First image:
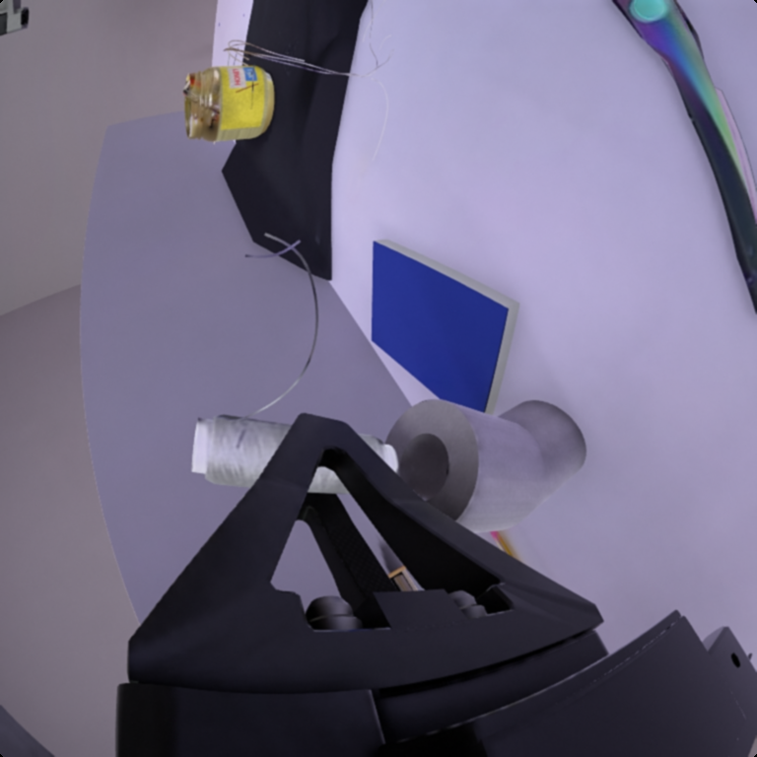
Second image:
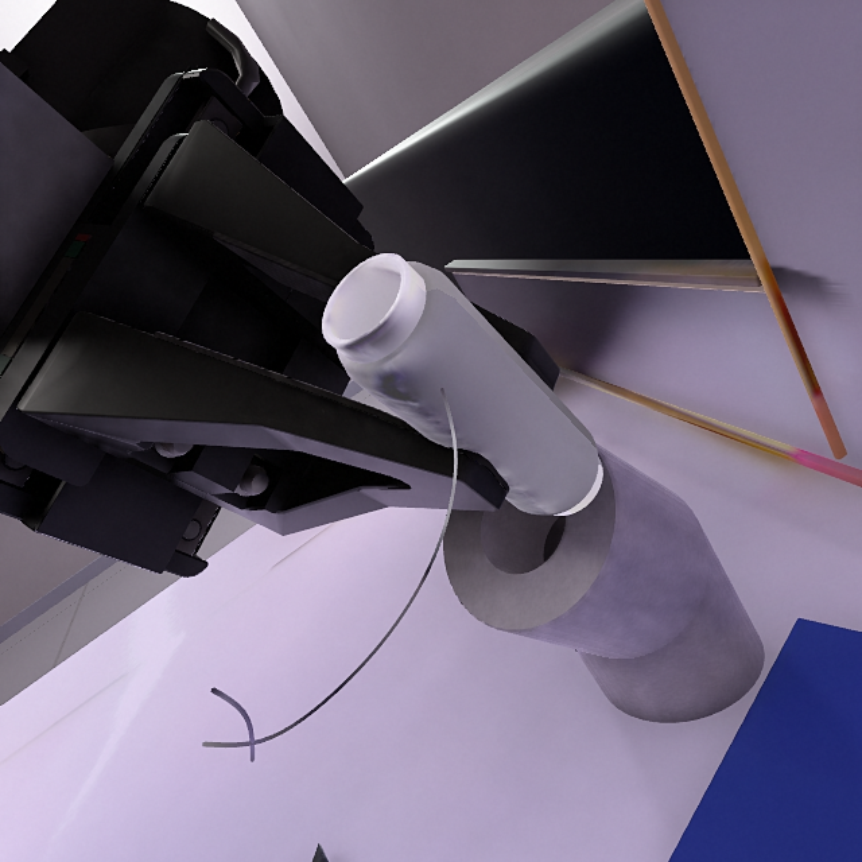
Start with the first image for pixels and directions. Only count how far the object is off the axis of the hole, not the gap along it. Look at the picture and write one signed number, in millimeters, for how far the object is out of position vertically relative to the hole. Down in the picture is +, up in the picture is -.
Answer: +2 mm

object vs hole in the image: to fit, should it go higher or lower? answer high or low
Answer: high

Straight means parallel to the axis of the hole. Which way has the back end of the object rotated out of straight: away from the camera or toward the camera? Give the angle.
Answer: Away from the camera, 8°

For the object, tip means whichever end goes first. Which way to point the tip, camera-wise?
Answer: Away from the camera.

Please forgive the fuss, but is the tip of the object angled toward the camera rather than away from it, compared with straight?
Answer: Yes

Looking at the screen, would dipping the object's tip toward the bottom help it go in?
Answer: Yes

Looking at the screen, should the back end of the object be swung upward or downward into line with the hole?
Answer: upward

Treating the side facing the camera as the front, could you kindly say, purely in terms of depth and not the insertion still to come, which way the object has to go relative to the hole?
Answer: Toward the front
